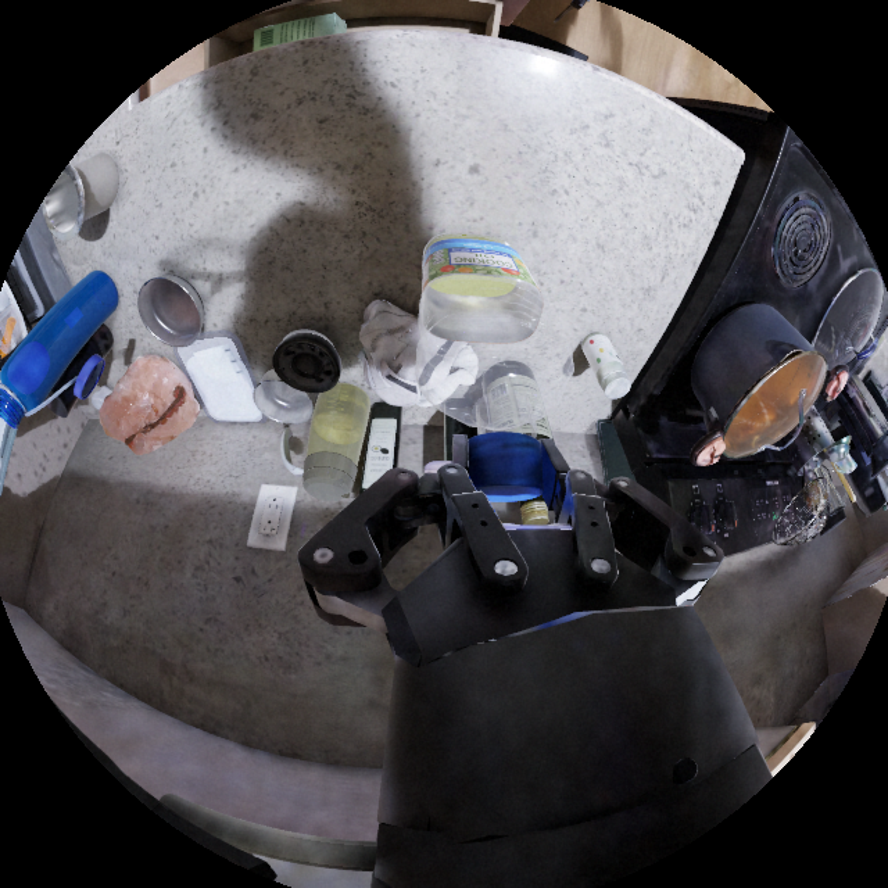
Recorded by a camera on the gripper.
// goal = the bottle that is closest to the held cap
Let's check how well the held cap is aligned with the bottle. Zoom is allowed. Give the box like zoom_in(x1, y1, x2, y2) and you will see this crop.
zoom_in(380, 350, 580, 550)
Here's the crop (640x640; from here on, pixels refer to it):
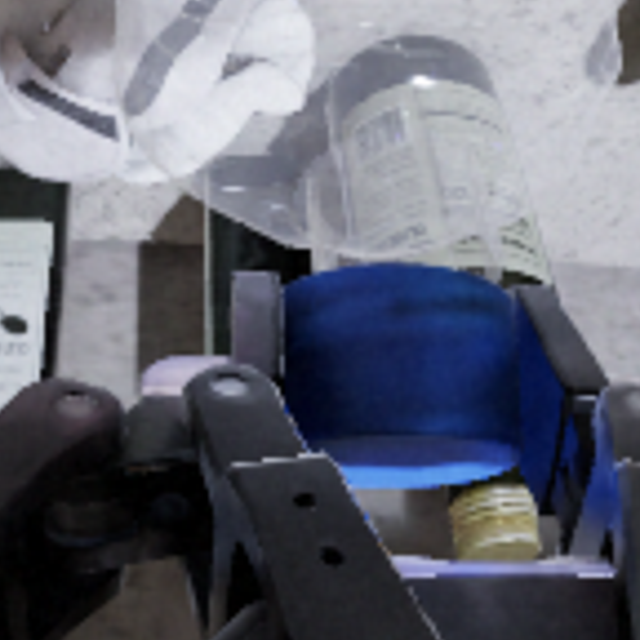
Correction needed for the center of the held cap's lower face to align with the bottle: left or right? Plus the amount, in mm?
Right, 4.6 mm
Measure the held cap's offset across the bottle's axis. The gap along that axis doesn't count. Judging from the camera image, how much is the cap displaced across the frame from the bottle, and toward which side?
4.6 mm toward the left
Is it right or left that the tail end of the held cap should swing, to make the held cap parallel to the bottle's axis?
Right
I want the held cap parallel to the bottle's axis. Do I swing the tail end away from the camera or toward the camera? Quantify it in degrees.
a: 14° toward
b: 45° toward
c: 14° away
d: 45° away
a
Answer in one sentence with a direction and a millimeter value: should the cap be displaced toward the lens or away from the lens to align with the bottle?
It should be displaced 16.3 mm away from the lens.
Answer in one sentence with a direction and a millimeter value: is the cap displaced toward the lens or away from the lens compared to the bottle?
It is displaced 16.3 mm toward the lens.
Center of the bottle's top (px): x=410, y=279
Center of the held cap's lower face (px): x=389, y=309
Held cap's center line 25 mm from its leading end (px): x=390, y=457
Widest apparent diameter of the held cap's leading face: 251 px
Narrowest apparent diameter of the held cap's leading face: 89 px
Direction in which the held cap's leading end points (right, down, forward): [0.05, -0.93, 0.35]
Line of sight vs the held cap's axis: 69°
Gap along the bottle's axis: 17.1 mm
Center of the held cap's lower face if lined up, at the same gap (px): x=422, y=356
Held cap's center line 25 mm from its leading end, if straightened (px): x=407, y=443
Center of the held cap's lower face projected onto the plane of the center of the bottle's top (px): x=377, y=229
